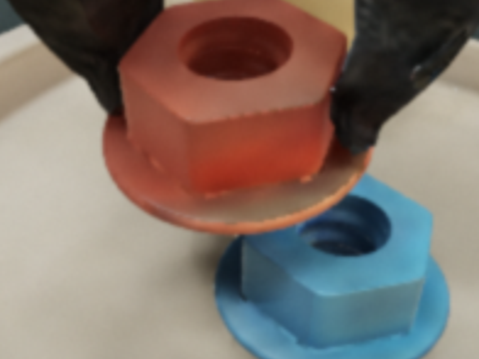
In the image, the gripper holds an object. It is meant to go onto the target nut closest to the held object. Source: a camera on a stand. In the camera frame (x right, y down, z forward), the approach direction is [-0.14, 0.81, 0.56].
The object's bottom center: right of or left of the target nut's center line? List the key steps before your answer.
Bottom at (238, 133), target nut at (343, 222)
Gap along the axis ≈ 10.3 mm
Pushed straight on, it lands at (236, 197)
Its miss has a component of 108.9 px left
Scale that way ≈ 7.46 px/mm
Offset = 108.9 / 7.46 = 14.6 mm
Answer: left

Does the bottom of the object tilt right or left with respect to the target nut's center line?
right

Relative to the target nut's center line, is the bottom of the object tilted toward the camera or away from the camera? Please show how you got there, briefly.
Bottom at (238, 133)
10 mm back along its center line: (235, 68)
If it were straight, that would be at (241, 61)
The difference has a component of 6.5 px toward the camera
At about 3.8 px/mm, that's 6.5 / 3.8 = 1.7 mm
Its top leans asin(1.7 / 10) = 10° that way, so its bottom points away from the camera
Answer: away

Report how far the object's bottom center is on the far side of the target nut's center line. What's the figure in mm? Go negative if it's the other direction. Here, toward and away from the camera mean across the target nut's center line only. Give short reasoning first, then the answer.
Bottom at (238, 133), target nut at (343, 222)
Gap along the axis ≈ 10.3 mm
Pushed straight on, it lands at (236, 197)
Its miss has a component of 15.0 px away from the camera
Scale that way ≈ 4.66 px/mm
Offset = 15.0 / 4.66 = 3.2 mm
Answer: +3.2

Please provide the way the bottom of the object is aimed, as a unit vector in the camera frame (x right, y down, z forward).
[-0.11, 0.71, 0.70]

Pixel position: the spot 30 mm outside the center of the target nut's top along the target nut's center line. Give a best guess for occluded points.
(377, 7)
